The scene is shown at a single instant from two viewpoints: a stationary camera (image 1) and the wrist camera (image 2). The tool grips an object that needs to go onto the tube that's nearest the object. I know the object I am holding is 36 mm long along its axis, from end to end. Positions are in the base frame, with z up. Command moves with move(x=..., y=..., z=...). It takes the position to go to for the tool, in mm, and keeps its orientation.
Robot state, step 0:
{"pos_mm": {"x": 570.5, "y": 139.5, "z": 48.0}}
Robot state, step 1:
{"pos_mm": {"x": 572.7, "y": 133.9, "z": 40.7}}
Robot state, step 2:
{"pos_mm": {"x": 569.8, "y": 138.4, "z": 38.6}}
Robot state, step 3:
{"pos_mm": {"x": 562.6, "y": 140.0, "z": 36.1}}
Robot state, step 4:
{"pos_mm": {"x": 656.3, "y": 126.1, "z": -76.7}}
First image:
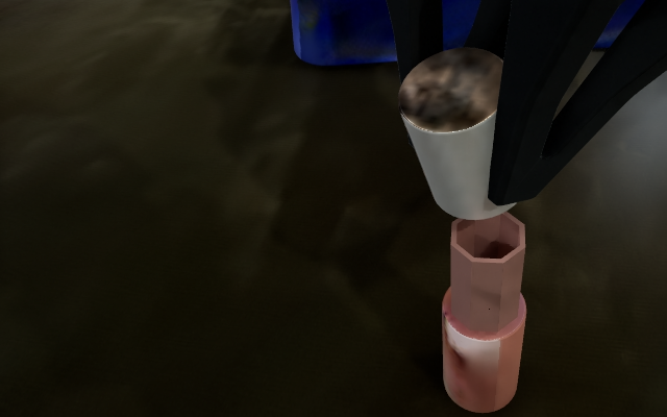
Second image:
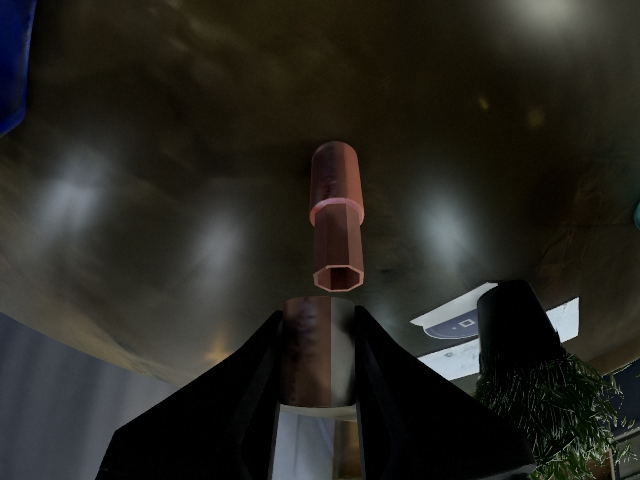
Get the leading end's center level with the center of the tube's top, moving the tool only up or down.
move(x=656.3, y=126.1, z=-89.5)

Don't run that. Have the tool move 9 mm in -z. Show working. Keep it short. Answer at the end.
Now at {"x": 656.3, "y": 126.1, "z": -76.7}
Move by {"x": 0.0, "y": 0.0, "z": -9.0}
x: 656.3 + 0.0 = 656.3
y: 126.1 + 0.0 = 126.1
z: -76.7 - 9.0 = -85.7
Answer: move(x=656.3, y=126.1, z=-85.7)

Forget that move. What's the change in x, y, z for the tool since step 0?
{"x": 85.8, "y": -13.4, "z": -124.7}
